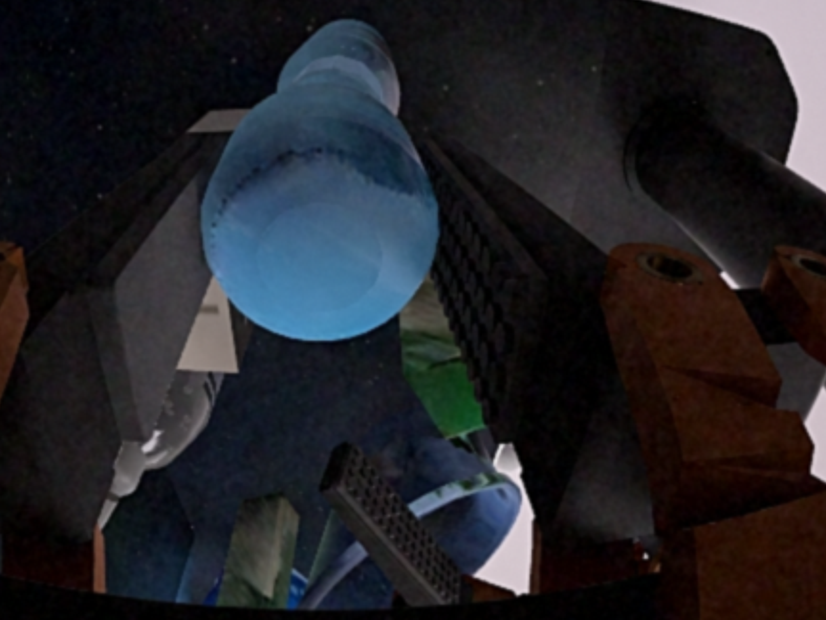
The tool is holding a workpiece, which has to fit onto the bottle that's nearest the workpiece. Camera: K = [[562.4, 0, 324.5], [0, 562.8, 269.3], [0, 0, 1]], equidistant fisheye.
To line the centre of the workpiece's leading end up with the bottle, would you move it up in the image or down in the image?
down

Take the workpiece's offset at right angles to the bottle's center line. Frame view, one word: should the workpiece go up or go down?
down

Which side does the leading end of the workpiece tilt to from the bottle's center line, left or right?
left

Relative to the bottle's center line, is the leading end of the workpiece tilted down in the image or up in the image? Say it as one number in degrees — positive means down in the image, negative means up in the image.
-1

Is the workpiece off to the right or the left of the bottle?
It's off to the right.
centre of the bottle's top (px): (330, 121)
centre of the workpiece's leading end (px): (320, 179)
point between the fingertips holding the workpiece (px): (320, 187)
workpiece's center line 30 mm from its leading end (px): (319, 252)
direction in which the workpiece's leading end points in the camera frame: [0.00, -0.50, 0.86]
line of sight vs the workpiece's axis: 21 degrees
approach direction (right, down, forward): [0.08, -0.49, 0.87]

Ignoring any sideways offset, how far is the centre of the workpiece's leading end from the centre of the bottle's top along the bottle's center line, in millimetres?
Hard to tell from nearly end-on: about 50 to 68 mm. A side view would settle it.
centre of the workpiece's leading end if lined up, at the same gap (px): (309, 196)
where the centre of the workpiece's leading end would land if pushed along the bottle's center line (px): (338, 109)
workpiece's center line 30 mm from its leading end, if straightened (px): (302, 248)
